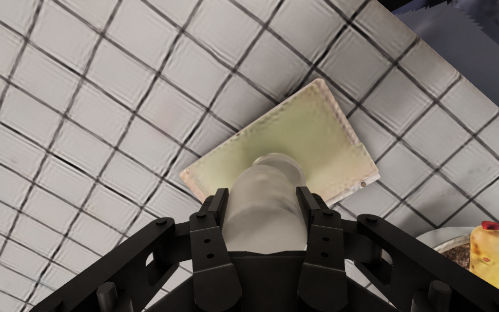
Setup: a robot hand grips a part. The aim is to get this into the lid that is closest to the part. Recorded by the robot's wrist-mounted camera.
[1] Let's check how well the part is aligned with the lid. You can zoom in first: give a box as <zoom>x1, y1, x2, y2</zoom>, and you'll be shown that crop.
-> <zoom>220, 100, 390, 270</zoom>
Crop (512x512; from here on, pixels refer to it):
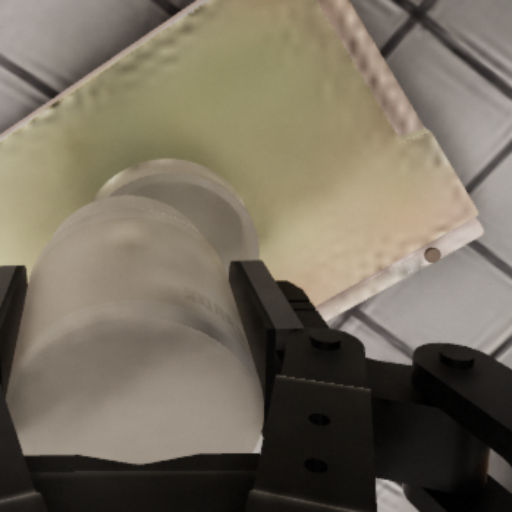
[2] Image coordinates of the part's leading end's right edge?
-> (208, 260)
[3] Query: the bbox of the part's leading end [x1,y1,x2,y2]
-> [44, 196, 208, 337]
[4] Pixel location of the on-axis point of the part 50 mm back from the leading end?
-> (133, 410)
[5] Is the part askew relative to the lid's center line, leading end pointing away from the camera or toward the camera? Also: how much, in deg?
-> Toward, 5°
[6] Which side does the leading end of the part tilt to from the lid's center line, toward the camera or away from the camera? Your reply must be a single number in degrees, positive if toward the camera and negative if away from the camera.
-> 5
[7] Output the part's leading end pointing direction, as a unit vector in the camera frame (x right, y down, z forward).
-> [0.02, -0.38, 0.92]
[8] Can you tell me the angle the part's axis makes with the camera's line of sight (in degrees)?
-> 31°
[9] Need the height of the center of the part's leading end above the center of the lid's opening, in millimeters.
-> 5.6 mm
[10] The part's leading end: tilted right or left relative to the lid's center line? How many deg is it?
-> Right, 1°
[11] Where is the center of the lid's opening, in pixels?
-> (169, 257)
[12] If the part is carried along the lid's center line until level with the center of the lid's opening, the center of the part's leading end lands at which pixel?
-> (125, 260)
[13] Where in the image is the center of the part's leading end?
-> (126, 270)
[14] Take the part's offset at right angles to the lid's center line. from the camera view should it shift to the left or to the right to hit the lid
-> to the right
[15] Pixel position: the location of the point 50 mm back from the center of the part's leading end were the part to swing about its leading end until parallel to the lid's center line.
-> (133, 393)
